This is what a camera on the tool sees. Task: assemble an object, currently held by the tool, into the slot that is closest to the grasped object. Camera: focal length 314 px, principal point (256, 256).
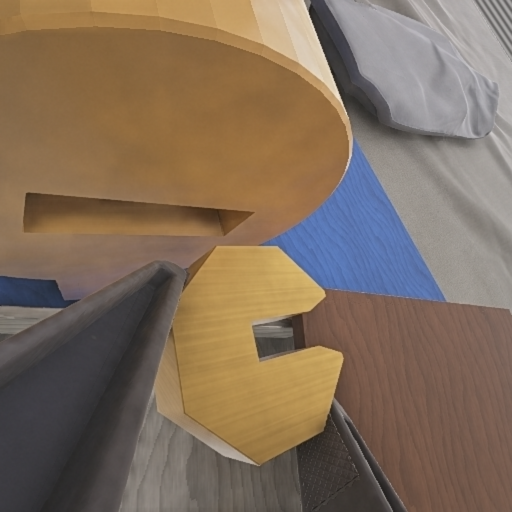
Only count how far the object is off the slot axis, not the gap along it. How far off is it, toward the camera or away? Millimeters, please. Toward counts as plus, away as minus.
-12 mm
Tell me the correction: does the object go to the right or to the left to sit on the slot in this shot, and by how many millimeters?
To the left, 17 millimeters
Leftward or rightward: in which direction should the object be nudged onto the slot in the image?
Leftward
